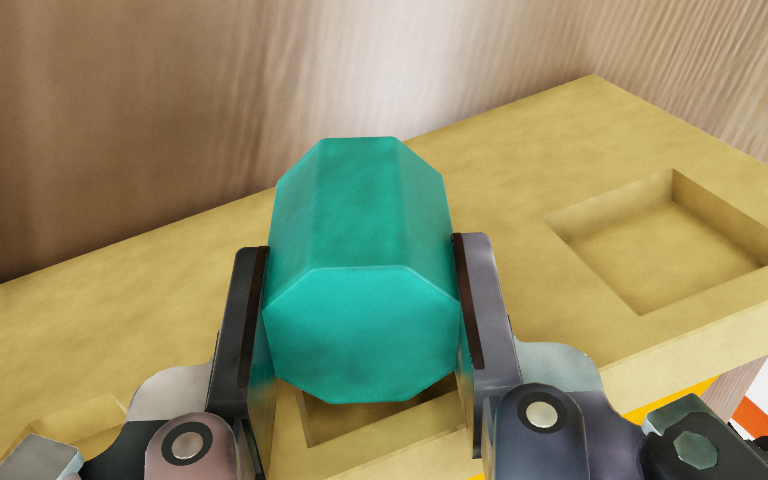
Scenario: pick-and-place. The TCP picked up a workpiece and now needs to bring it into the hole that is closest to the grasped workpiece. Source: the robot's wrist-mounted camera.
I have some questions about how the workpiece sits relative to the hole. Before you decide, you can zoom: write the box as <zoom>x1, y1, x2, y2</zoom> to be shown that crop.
<zoom>180, 80, 580, 480</zoom>
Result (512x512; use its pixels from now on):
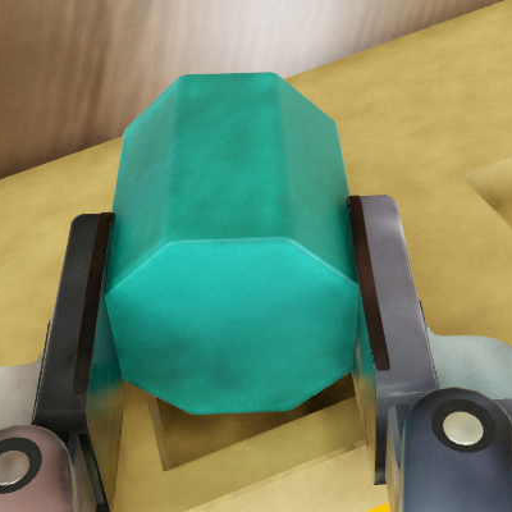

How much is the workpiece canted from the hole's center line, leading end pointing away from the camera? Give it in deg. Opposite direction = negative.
8

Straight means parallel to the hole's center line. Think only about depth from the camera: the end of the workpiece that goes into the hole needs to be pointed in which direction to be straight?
Toward the camera

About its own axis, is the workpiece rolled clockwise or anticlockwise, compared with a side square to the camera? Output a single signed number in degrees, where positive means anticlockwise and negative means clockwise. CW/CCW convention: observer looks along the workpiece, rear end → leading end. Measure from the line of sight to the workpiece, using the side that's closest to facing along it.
-1

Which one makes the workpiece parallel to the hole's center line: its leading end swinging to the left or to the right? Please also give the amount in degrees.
right, 11°

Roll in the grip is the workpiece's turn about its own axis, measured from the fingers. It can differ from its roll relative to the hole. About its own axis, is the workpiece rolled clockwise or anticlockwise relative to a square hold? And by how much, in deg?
clockwise, 1°

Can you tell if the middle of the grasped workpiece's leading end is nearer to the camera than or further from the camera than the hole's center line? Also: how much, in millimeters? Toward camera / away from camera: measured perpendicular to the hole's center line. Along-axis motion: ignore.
further, 0.3 mm

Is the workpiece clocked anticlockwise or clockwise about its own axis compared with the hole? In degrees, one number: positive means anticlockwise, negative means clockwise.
-15

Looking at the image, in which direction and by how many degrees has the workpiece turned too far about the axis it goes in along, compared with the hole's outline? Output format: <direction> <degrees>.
clockwise 15
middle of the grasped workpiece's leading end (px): (238, 316)
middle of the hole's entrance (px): (246, 336)
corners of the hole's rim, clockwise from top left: (125, 302), (310, 232), (398, 378), (163, 472)
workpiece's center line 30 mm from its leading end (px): (232, 183)
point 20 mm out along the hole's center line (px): (217, 251)
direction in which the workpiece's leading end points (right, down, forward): [0.01, 0.76, 0.65]
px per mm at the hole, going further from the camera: 3.8
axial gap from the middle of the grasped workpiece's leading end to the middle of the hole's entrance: 4.9 mm
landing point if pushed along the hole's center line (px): (245, 335)
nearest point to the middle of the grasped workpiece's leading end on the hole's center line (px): (240, 316)
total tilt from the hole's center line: 14°
